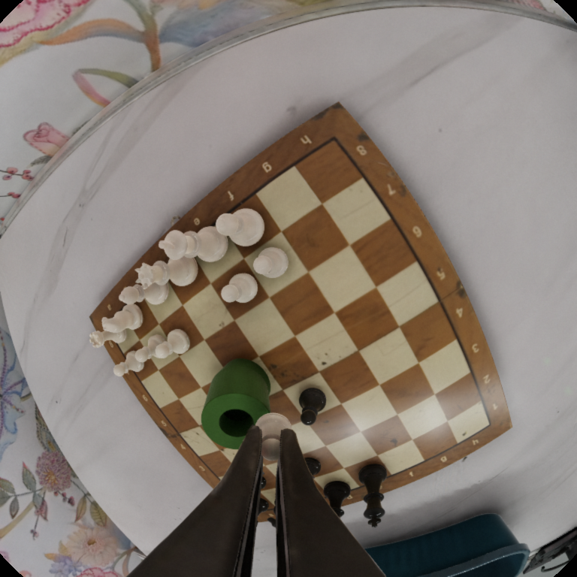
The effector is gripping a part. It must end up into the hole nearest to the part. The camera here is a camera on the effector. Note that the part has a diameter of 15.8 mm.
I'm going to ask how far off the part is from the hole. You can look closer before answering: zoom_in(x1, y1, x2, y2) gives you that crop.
zoom_in(180, 320, 360, 500)
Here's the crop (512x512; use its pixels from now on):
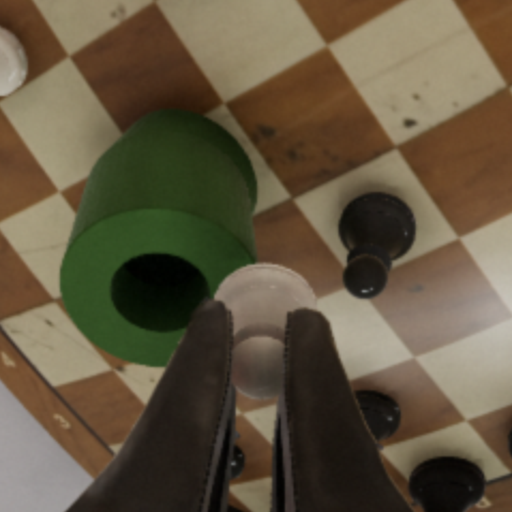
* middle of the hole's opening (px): [159, 293]
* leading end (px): [265, 309]
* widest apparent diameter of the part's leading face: 105 px
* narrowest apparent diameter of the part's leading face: 92 px
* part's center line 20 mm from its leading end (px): [261, 368]
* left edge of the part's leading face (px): [212, 308]
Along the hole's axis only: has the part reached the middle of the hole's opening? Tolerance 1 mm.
no
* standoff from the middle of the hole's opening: 0.012 m
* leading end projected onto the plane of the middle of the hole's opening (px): [259, 268]
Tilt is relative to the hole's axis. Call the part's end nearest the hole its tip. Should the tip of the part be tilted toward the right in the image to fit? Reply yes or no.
no
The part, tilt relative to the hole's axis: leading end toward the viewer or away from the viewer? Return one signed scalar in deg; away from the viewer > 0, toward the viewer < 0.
13
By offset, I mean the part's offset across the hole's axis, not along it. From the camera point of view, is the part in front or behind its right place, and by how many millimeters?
In front, 5 mm
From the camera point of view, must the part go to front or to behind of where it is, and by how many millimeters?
To behind, 5 mm
